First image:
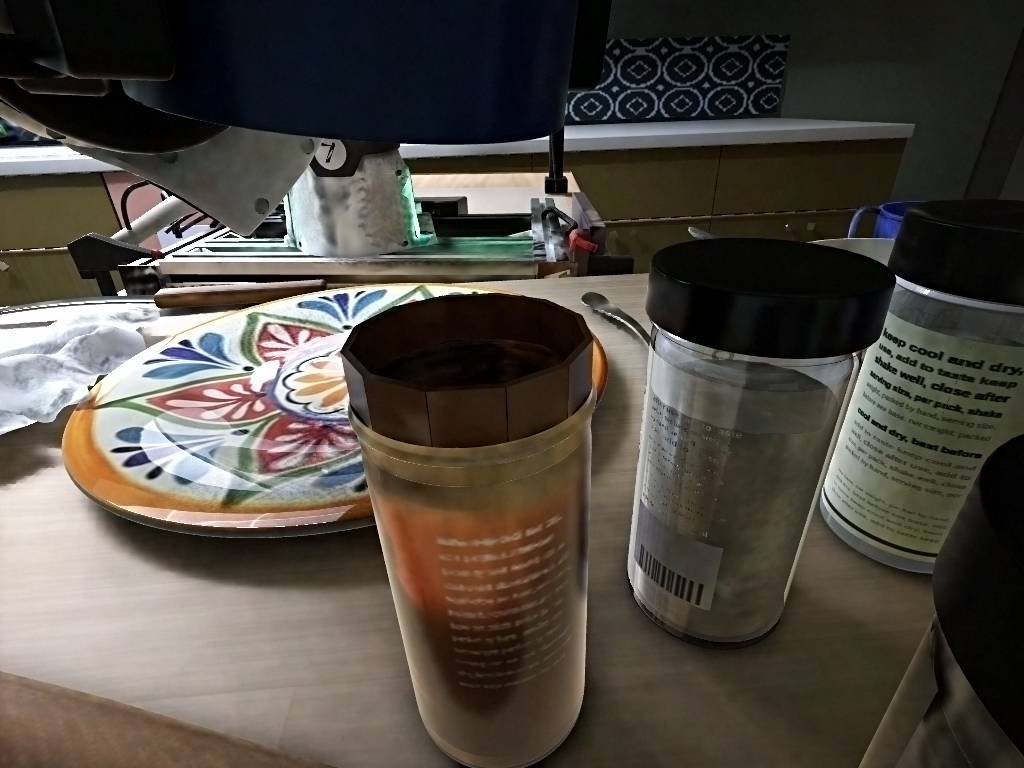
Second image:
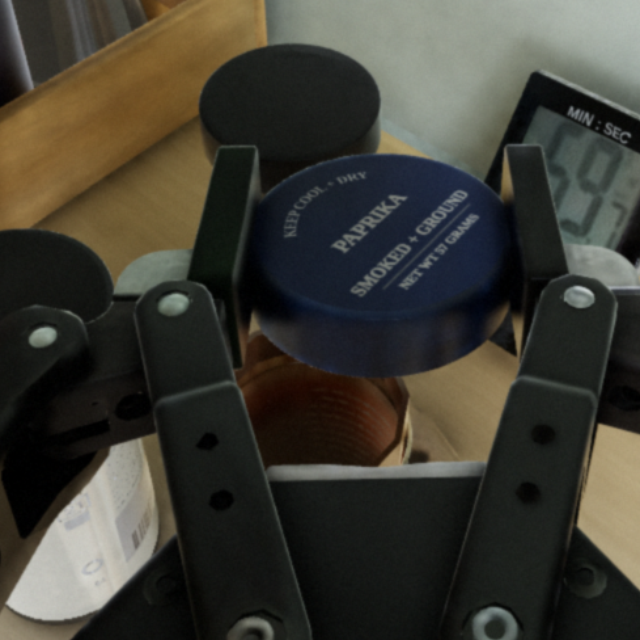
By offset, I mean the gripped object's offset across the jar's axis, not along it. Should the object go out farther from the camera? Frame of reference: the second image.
No

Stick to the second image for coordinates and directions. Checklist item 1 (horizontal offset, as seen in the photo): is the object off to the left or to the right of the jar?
Right

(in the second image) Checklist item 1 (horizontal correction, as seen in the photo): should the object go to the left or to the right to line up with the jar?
Left

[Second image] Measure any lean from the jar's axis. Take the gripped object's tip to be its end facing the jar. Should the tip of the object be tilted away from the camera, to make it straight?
Yes

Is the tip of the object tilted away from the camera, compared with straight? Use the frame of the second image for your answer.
No

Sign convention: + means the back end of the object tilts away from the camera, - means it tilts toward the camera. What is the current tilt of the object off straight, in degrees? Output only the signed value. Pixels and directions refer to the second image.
+10
